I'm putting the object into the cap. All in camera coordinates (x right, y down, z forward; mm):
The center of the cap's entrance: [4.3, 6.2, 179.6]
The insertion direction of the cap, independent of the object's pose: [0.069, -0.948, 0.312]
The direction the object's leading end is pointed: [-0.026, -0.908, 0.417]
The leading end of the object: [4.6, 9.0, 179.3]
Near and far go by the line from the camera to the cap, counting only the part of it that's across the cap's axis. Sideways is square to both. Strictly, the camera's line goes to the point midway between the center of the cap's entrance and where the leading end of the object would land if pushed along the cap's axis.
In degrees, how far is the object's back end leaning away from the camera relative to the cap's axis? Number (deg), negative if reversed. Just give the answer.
-6

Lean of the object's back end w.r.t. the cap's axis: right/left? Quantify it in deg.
Right, 5°

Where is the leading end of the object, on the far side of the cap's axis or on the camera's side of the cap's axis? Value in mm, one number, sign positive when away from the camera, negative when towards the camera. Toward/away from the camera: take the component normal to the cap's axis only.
0.6

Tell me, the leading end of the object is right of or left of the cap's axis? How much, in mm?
Right, 0.5 mm
